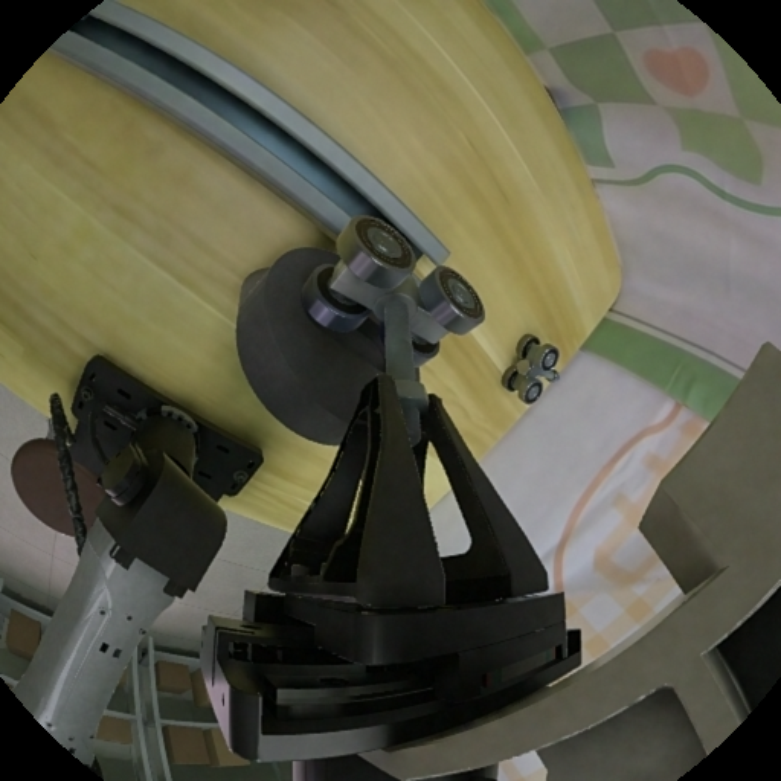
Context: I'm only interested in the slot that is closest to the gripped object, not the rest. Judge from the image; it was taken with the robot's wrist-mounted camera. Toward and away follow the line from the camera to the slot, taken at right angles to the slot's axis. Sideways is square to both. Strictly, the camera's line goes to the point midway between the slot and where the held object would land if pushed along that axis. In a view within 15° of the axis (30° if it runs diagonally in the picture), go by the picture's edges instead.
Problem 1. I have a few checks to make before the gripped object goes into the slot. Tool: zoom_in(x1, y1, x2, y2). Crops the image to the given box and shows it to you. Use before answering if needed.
zoom_in(200, 150, 500, 450)
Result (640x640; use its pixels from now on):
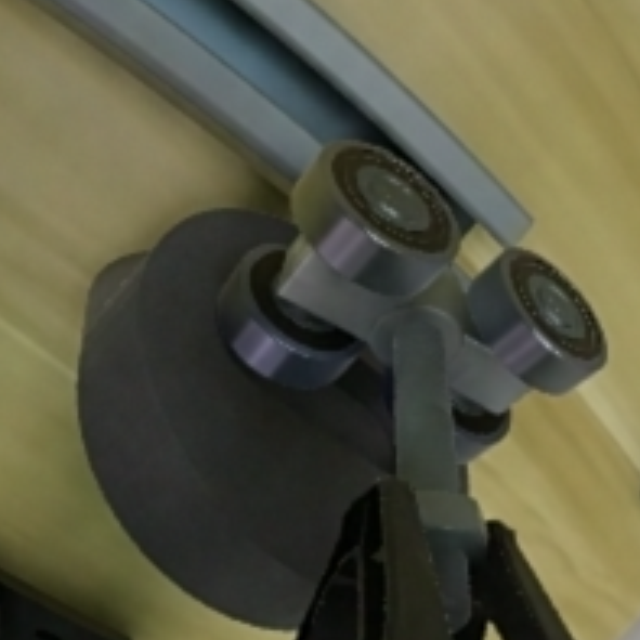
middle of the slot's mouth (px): (332, 383)
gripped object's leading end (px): (361, 370)
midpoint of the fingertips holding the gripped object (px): (429, 518)
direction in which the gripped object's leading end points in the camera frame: [-0.59, 0.42, 0.69]
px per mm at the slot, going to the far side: 2.0
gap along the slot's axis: 20.0 mm
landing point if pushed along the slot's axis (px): (309, 406)
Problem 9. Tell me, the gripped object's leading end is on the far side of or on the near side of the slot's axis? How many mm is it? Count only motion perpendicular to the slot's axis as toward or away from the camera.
near side, 15.1 mm
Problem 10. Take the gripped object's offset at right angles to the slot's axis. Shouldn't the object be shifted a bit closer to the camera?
No
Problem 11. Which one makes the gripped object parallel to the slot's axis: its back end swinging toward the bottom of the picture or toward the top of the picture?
down
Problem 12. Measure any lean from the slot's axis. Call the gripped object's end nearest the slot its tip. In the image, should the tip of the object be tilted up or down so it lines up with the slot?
up
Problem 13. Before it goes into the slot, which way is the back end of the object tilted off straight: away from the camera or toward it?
The back end is tilted 7° toward the camera.
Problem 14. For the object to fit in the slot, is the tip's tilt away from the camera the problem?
Yes
